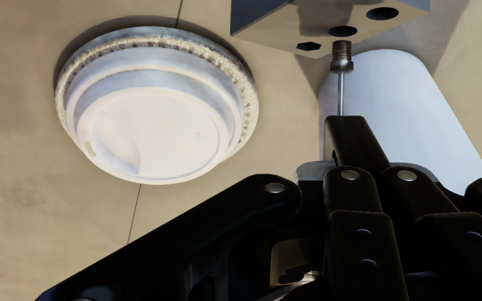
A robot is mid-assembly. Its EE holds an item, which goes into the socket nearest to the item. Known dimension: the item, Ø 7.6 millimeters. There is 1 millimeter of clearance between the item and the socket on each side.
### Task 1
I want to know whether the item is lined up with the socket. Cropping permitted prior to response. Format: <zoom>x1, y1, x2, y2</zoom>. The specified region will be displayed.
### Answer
<zoom>270, 0, 410, 140</zoom>
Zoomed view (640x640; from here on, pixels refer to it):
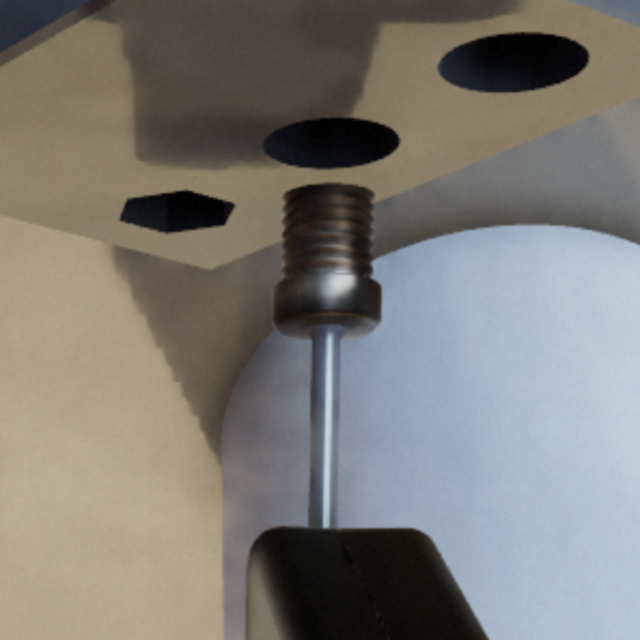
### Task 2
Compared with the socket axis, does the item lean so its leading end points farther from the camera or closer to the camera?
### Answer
Closer
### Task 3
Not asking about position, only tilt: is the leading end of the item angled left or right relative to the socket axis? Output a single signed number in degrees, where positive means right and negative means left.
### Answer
1
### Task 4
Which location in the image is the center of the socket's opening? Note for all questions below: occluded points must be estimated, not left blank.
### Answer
(330, 144)
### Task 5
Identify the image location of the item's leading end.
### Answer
(328, 197)
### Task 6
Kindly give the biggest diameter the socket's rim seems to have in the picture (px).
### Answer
138
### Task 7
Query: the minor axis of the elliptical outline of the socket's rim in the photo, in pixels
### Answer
51
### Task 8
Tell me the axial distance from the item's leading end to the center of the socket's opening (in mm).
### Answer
4.0
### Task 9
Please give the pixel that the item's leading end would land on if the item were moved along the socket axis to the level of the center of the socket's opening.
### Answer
(328, 144)
